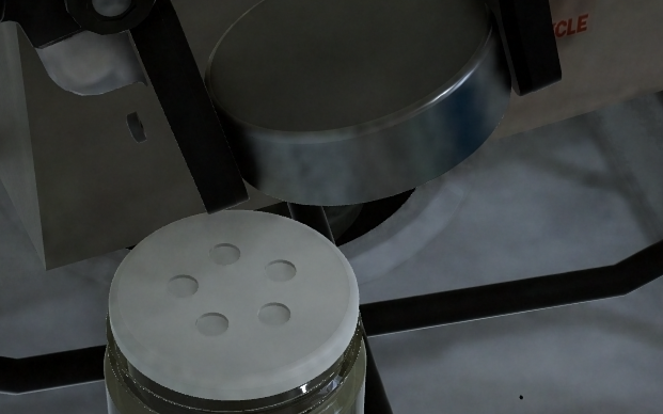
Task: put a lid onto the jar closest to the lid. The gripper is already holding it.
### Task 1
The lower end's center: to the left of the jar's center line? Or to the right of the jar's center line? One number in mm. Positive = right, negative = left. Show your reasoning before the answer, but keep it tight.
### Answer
Lower end at [368, 110], jar at [234, 289]
Gap along the axis ≈ 28.0 mm
Pushed straight on, it lands at [362, 244]
Its miss has a component of 127.7 px right
Scale that way ≈ 6.24 px/mm
Offset = 127.7 / 6.24 = 20.5 mm
Answer: 20.5
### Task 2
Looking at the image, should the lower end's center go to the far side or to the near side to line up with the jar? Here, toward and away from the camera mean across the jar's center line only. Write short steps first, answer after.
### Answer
Lower end at [368, 110], jar at [234, 289]
Gap along the axis ≈ 28.0 mm
Pushed straight on, it lands at [362, 244]
Its miss has a component of 46.1 px to the far side
Scale that way ≈ 4.33 px/mm
Offset = 46.1 / 4.33 = 10.6 mm
Answer: Near side
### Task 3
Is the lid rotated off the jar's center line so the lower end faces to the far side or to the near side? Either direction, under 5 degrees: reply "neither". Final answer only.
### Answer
neither
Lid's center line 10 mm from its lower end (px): [352, 58]
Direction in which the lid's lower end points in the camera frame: [0.22, 0.75, 0.62]
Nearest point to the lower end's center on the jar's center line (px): [231, 154]
